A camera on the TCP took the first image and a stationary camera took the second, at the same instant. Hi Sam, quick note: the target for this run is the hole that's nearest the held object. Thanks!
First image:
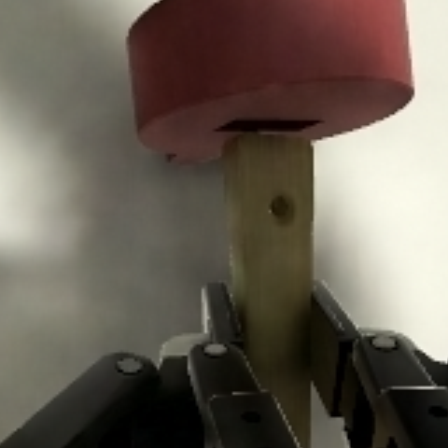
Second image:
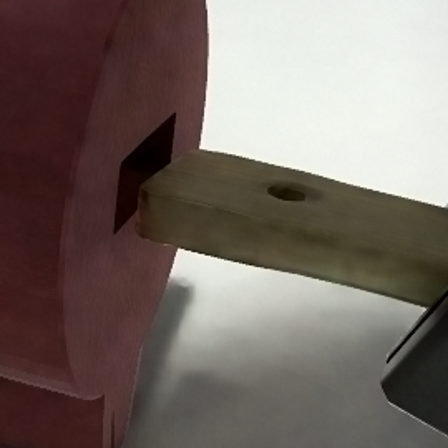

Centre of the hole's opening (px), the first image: (269, 125)
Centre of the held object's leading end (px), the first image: (267, 137)
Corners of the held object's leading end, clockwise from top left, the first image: (222, 137), (238, 129), (312, 137), (294, 144)
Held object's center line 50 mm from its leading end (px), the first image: (276, 325)
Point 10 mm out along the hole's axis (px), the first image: (273, 163)
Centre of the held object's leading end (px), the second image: (161, 188)
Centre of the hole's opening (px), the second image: (146, 169)
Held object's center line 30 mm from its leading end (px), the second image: (355, 232)
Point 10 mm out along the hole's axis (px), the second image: (210, 182)
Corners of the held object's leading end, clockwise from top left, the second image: (134, 186), (190, 145), (186, 189), (129, 235)
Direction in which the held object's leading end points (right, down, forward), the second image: [-0.91, -0.16, 0.39]
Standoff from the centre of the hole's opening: 2 mm
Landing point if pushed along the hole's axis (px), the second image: (147, 185)
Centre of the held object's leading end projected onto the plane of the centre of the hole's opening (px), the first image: (267, 128)

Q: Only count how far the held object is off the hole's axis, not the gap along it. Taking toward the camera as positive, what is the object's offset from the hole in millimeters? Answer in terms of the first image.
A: -3 mm

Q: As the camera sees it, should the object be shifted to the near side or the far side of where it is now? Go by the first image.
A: the near side

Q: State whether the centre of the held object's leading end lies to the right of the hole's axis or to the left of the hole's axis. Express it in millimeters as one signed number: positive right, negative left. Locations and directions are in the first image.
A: -1

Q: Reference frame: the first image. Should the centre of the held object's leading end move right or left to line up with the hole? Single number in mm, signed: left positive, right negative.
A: -1

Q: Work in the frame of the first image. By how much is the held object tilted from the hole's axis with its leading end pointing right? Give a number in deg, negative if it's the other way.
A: 3

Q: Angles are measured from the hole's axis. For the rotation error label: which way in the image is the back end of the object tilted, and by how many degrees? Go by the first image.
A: Left, 3°

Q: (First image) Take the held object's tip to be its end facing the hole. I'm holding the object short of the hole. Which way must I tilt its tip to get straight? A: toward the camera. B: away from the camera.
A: A

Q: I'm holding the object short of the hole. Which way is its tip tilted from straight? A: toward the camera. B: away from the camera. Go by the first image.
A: B

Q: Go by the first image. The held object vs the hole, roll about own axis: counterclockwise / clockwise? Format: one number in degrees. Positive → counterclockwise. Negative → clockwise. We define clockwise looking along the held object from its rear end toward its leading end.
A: -1
